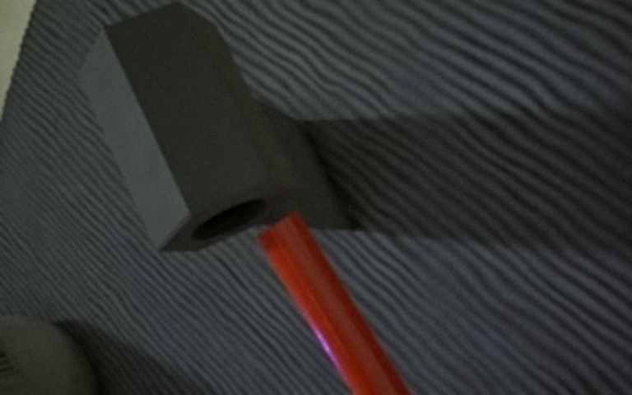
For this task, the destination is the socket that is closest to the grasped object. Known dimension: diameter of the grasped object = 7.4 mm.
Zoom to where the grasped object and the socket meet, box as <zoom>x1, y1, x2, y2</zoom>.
<zoom>140, 90, 390, 340</zoom>
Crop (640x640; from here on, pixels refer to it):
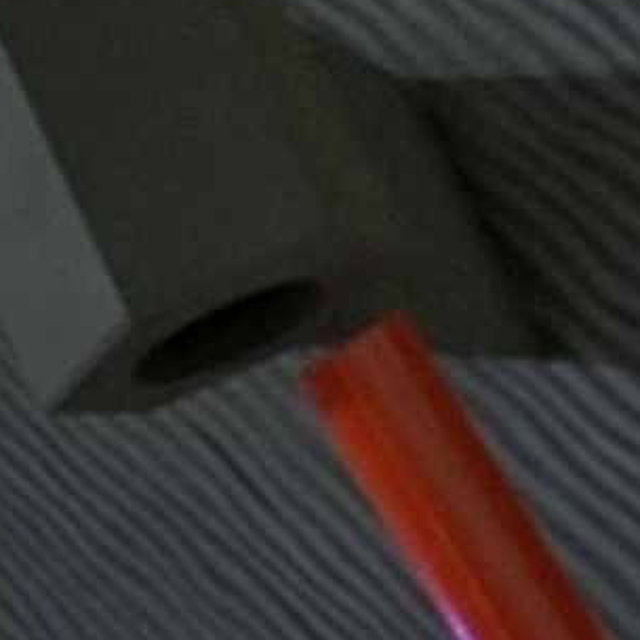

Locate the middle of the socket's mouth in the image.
(232, 332)

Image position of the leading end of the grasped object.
(347, 343)

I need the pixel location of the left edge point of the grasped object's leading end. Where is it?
(292, 377)

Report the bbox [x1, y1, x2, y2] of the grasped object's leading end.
[292, 309, 401, 377]

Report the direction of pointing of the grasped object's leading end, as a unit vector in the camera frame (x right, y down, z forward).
[-0.53, -0.85, -0.01]

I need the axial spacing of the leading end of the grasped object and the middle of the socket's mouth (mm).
4 mm

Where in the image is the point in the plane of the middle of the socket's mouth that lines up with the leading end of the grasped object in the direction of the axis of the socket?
(318, 286)

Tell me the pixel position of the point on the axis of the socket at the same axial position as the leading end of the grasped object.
(260, 389)

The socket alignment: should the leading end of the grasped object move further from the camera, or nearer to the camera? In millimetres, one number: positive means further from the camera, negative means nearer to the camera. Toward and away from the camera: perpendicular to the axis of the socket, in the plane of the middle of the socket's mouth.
1

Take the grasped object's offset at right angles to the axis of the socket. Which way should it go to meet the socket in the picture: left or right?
Left

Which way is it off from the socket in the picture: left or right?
Right

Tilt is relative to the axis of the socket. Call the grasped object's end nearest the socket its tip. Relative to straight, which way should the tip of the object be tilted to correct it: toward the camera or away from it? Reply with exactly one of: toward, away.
away

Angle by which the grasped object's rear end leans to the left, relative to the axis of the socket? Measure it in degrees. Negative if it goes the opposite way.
-5.9

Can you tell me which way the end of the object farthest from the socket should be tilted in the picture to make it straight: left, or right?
Left
